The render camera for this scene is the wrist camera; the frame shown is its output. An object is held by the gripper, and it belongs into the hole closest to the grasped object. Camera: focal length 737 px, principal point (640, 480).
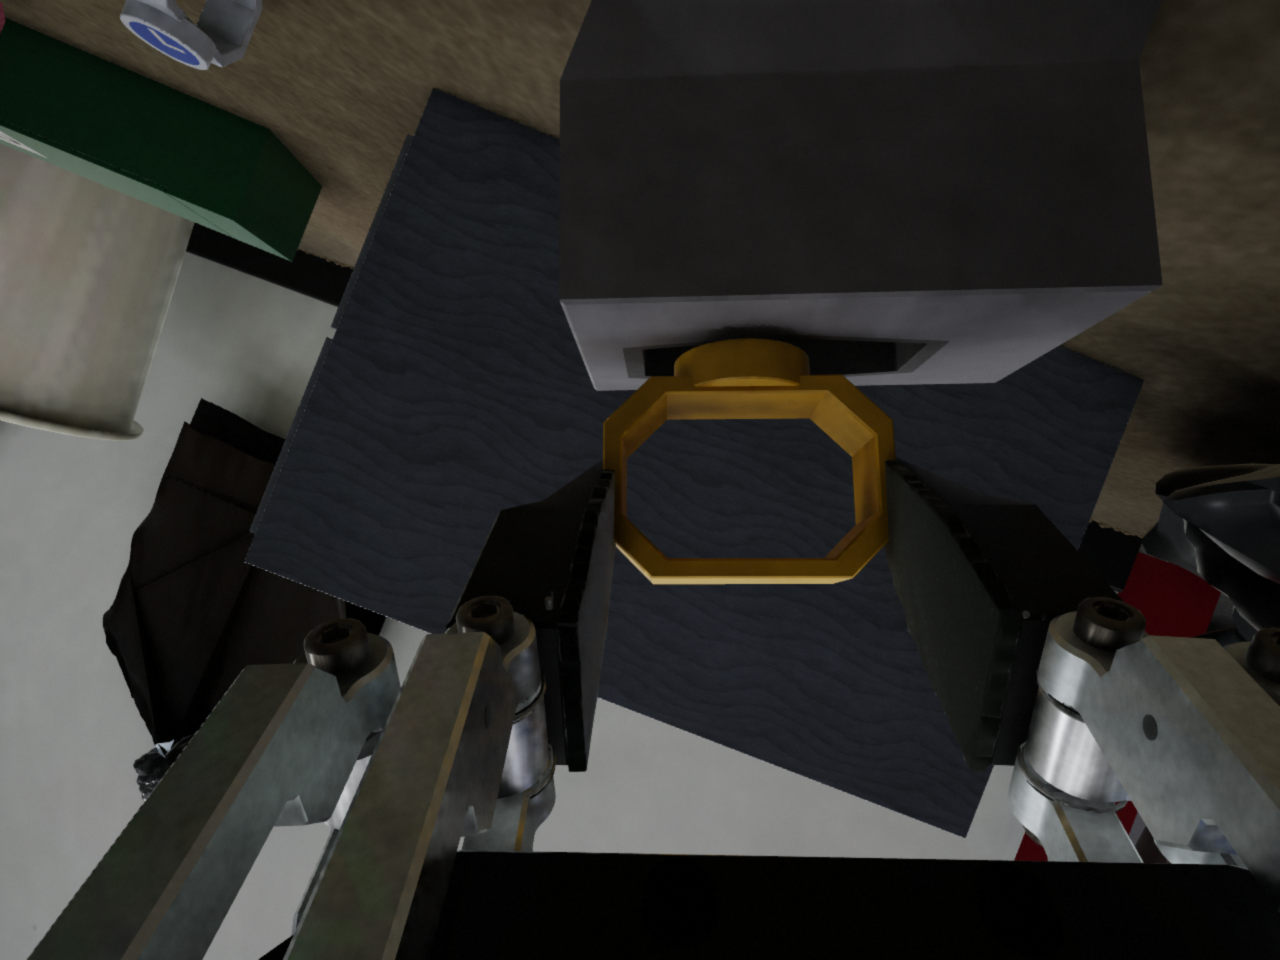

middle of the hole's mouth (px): (776, 361)
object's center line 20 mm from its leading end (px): (743, 471)
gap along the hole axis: 3 mm
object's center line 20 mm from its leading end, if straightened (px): (743, 473)
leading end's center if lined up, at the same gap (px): (777, 377)
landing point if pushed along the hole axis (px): (740, 346)
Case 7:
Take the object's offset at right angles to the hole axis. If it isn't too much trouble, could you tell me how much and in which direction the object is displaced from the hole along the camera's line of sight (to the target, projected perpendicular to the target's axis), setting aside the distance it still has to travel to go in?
11 mm toward the camera
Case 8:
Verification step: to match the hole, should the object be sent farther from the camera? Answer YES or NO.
YES
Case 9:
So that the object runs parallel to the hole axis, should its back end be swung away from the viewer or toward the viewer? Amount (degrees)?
4 degrees away
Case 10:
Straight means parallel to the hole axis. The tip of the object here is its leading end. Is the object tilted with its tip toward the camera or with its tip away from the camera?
It's tilted 4° with its tip away from the camera.
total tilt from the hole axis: 4 degrees
